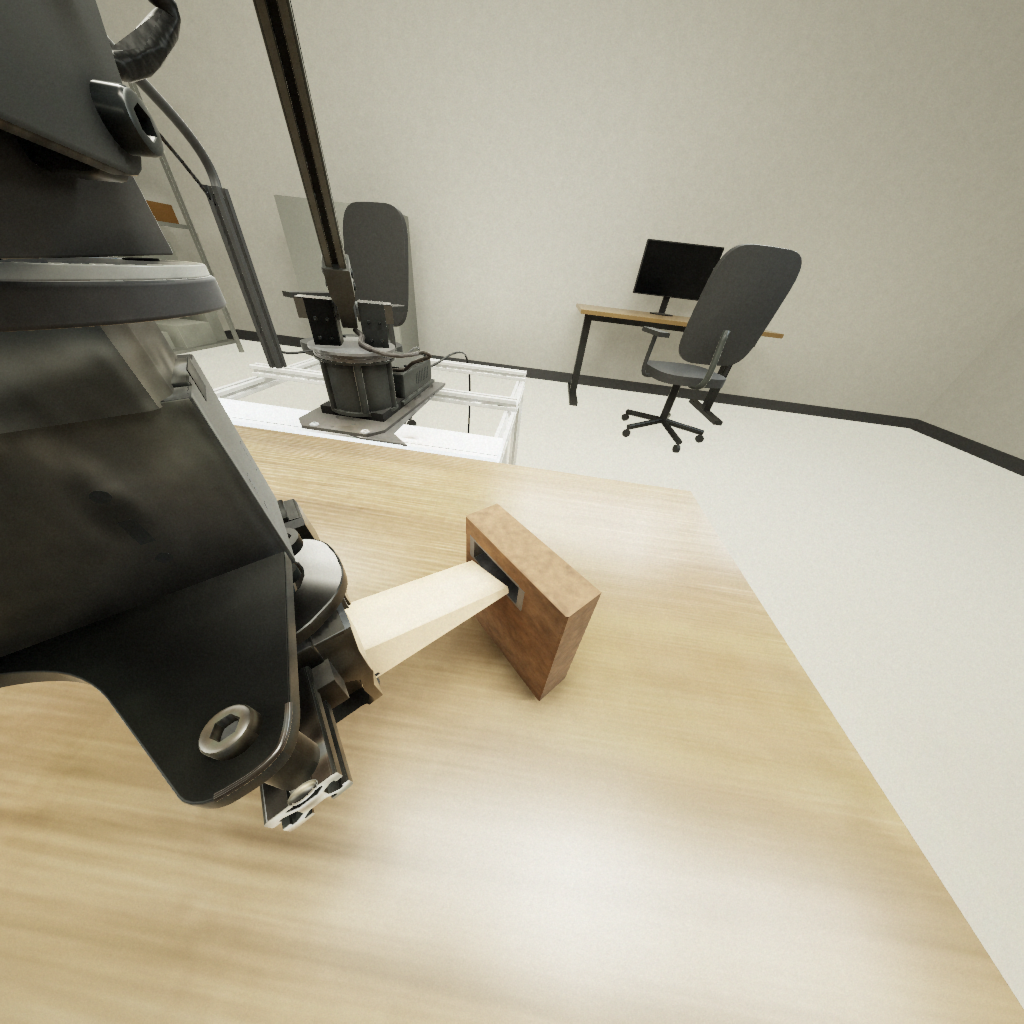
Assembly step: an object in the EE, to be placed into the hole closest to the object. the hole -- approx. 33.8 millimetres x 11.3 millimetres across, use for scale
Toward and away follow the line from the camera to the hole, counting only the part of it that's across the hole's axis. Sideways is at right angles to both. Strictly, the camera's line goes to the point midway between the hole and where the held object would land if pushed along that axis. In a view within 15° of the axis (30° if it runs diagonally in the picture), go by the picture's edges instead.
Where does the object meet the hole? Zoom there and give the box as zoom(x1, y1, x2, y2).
zoom(320, 470, 570, 720)
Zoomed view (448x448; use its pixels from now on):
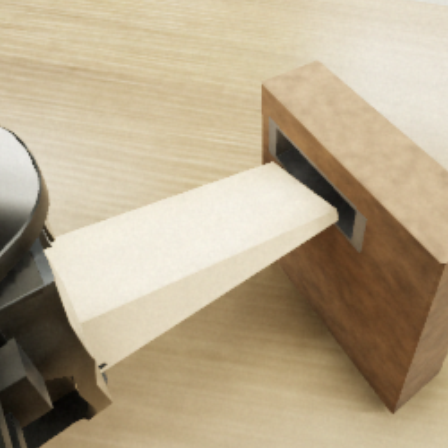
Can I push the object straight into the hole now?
Not yet. Tilt the object's back end 2° down in the image and 2° away from the camera, pivoting on its leading end. Twist it 15° clockwise, as seen from its back end. Move the object 5 mm towards the camera. Then push it straight in.
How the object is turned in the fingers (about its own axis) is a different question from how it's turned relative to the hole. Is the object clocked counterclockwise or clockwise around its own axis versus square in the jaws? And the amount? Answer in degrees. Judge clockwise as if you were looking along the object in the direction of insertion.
16° counterclockwise
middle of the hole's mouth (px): (312, 181)
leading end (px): (304, 188)
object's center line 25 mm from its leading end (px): (218, 230)
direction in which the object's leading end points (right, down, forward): [0.78, -0.28, 0.56]
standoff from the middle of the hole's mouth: 1 mm
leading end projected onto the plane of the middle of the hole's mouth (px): (306, 187)
